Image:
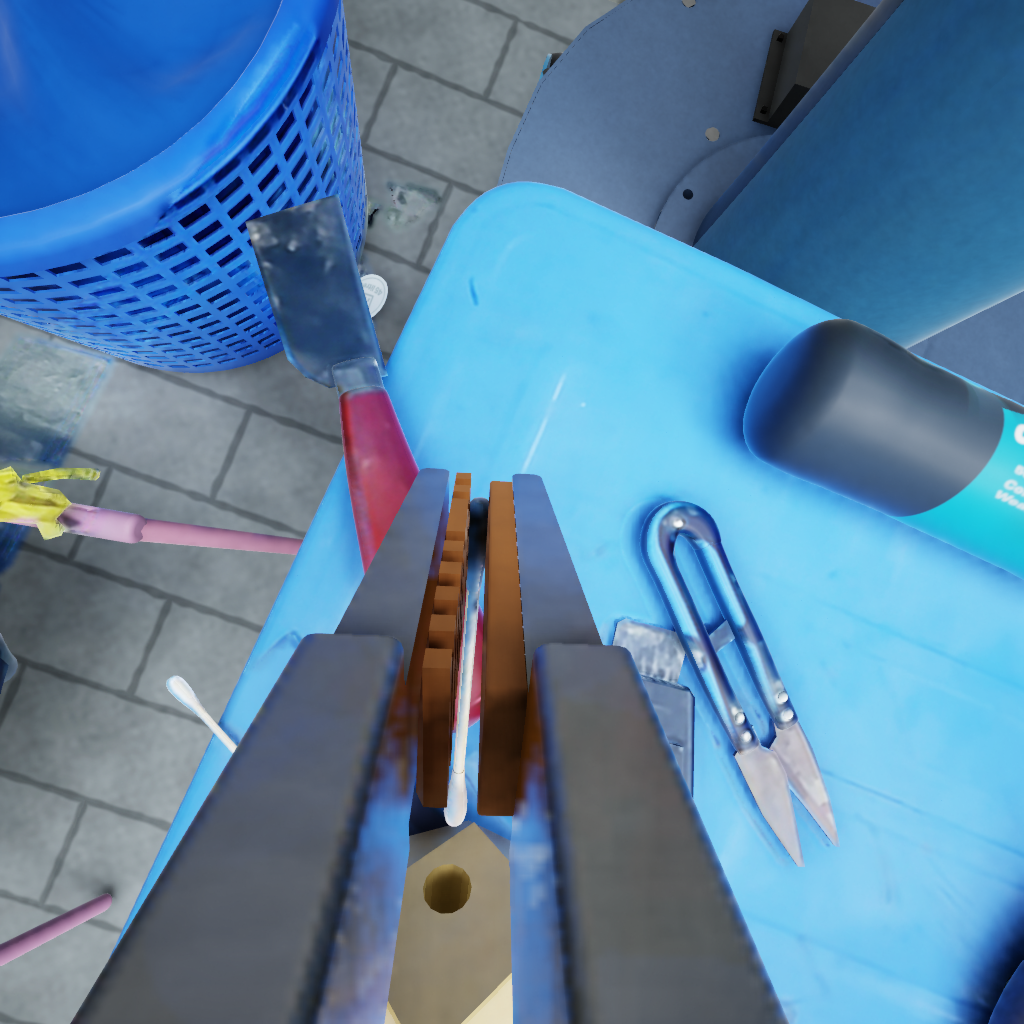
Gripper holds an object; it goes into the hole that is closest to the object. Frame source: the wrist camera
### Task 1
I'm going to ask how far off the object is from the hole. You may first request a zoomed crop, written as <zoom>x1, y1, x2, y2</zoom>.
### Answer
<zoom>300, 640, 620, 960</zoom>
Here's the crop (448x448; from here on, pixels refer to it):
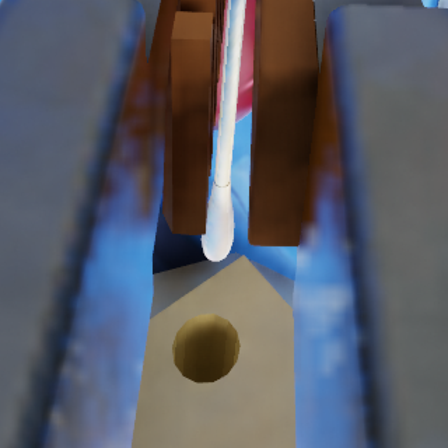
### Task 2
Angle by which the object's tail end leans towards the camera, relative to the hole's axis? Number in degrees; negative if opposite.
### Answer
7
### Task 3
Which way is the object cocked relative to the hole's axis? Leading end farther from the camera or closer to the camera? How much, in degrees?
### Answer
Farther, 7°
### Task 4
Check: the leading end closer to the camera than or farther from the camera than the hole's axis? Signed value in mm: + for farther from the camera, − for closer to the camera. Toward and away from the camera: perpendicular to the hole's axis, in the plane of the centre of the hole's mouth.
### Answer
-1.7
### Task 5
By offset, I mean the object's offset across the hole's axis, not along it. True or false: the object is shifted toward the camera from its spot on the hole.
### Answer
True
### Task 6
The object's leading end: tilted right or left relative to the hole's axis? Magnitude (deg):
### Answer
0°
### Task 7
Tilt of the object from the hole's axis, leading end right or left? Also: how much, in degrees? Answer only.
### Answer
0°
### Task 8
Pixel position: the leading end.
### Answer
[216, 253]
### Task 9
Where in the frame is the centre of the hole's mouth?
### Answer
[206, 346]
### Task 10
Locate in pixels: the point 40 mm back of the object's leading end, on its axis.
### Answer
[233, 33]
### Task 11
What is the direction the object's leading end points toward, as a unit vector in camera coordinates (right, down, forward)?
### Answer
[-0.10, 0.91, 0.41]
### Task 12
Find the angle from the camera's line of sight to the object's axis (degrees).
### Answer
34°
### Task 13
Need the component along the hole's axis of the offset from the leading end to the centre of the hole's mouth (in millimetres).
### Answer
20.5 mm
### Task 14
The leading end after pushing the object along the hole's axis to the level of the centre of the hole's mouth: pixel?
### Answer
[206, 358]
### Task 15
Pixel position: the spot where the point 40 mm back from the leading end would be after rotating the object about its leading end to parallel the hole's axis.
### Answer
[237, 8]
